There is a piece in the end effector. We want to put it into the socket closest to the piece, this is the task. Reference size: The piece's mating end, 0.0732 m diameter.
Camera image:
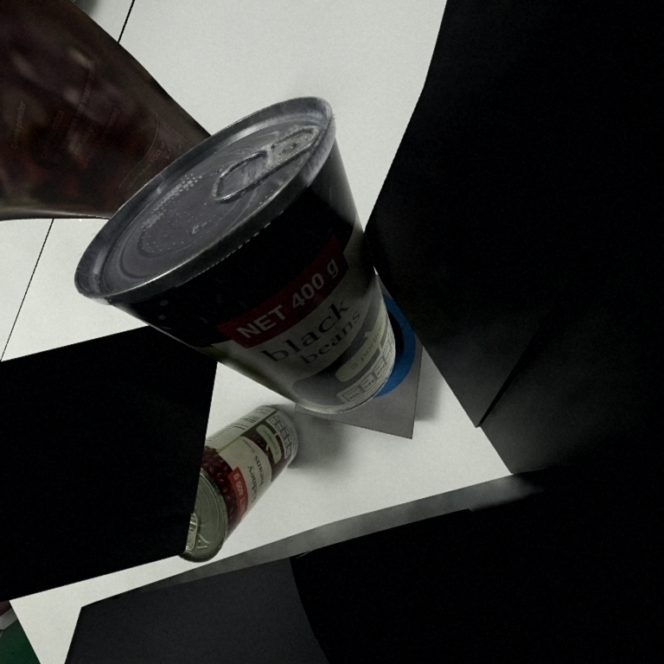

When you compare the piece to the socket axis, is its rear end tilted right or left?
left

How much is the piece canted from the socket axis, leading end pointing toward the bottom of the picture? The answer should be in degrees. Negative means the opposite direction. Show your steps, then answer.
Leading end at (336, 354)
50 mm back along its center line: (298, 307)
If it were straight, that would be at (300, 372)
The difference has a component of 62.7 px toward the top of the picture
At about 2.29 px/mm, that's 62.7 / 2.29 = 27.4 mm
Its rear end leans asin(27.4 / 50) = 33° that way, so its leading end points toward the bottom of the picture
Final answer: 33
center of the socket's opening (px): (356, 344)
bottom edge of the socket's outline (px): (356, 388)

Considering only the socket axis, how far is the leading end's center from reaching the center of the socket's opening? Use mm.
Can't tell exactly from nearly end-on: probably 40 to 60 mm. A side view would help.
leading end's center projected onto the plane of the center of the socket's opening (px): (355, 344)
